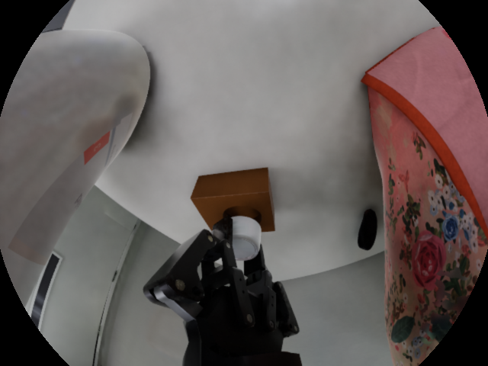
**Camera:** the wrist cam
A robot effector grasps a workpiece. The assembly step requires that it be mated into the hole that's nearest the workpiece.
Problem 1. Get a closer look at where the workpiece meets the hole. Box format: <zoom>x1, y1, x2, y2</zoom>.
<zoom>180, 180, 280, 280</zoom>
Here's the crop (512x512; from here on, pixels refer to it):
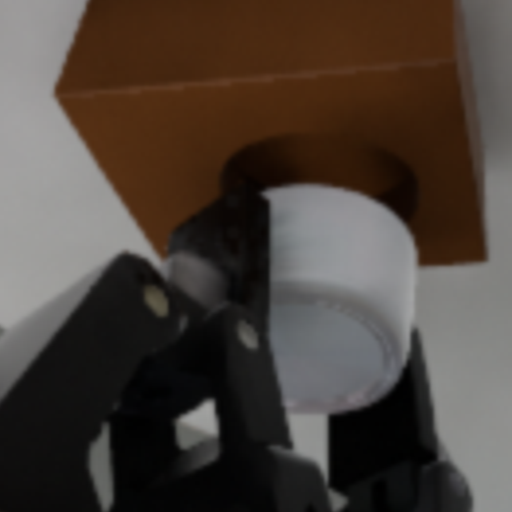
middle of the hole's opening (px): (320, 196)
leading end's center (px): (313, 259)
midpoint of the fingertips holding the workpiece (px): (298, 276)
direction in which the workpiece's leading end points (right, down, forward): [0.07, -0.53, 0.84]
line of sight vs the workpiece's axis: 48°
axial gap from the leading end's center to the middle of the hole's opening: 18 mm
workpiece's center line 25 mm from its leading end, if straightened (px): (302, 366)
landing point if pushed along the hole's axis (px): (320, 190)
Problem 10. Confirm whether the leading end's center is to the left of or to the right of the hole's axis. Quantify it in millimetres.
0 mm
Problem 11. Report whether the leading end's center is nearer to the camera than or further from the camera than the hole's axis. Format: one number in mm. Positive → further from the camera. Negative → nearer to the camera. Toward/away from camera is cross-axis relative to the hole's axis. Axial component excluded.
-2
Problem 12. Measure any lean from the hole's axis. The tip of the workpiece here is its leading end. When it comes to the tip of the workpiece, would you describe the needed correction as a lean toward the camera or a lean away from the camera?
Toward
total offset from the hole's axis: 2 mm
